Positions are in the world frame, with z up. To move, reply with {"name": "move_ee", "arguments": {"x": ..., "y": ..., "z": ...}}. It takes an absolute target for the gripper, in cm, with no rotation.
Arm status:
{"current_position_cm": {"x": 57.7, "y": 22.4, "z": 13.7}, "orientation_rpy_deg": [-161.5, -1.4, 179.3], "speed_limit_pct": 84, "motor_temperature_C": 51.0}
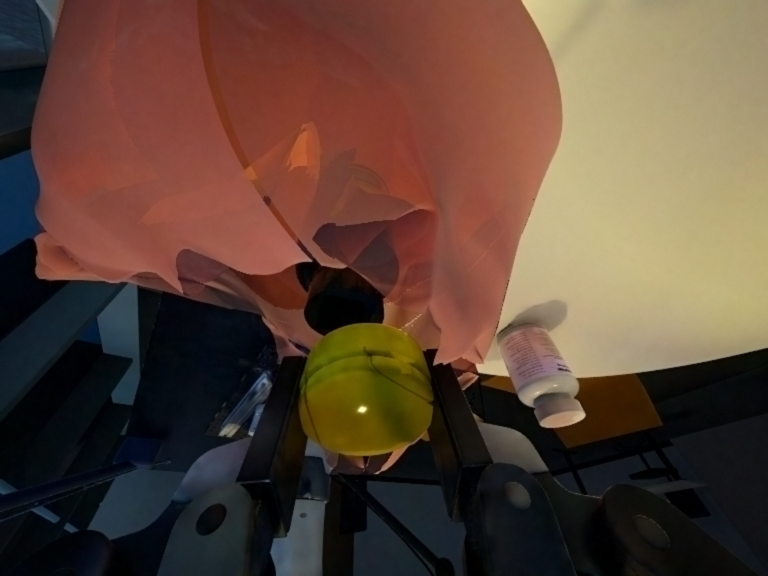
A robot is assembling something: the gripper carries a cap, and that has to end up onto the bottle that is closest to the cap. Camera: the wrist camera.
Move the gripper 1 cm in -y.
{"name": "move_ee", "arguments": {"x": 57.7, "y": 21.4, "z": 13.7}}
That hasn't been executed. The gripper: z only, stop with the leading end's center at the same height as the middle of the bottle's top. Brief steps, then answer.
Now at {"x": 57.7, "y": 22.4, "z": 13.7}
Move by {"x": 0.0, "y": 0.0, "z": -2.7}
x: 57.7 + 0.0 = 57.7
y: 22.4 + 0.0 = 22.4
z: 13.7 - 2.7 = 11.0
=> {"name": "move_ee", "arguments": {"x": 57.7, "y": 22.4, "z": 11.0}}
